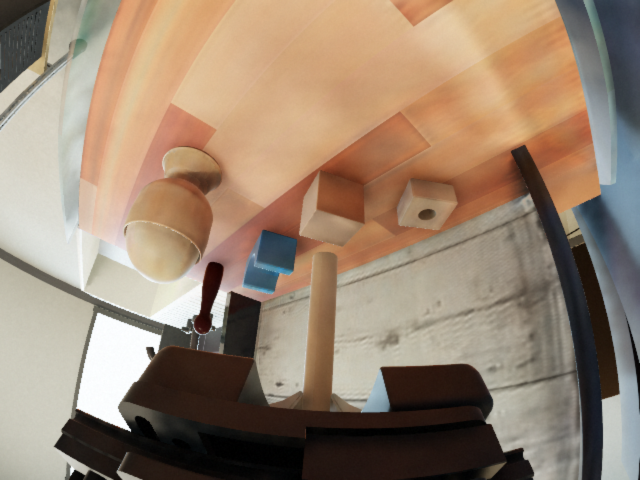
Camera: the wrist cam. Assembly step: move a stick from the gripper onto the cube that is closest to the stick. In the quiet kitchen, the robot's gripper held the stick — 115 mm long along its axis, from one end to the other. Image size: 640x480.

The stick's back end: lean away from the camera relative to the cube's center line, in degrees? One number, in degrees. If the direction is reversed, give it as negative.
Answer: 2
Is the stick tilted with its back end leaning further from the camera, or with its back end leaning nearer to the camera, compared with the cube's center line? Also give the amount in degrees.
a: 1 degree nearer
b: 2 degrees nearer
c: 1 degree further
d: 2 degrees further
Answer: d
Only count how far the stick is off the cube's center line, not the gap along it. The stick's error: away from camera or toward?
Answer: Away from the camera.
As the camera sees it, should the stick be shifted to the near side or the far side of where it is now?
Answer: the near side
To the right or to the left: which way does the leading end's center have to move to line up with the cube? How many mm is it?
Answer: 2 mm right
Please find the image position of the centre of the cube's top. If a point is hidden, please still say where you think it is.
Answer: (330, 230)
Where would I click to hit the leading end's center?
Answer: (325, 257)
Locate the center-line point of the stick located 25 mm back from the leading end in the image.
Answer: (323, 295)
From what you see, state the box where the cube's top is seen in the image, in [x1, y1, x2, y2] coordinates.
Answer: [298, 209, 365, 247]
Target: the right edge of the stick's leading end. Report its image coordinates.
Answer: (337, 257)
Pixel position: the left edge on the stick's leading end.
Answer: (312, 256)
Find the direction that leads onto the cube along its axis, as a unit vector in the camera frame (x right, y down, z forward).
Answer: [0.07, -0.85, 0.53]
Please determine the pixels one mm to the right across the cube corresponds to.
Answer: 1.8
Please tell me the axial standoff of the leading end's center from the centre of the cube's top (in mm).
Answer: 7
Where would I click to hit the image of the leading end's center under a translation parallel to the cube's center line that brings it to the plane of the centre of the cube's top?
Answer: (325, 247)
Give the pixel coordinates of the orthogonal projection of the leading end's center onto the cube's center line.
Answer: (330, 240)
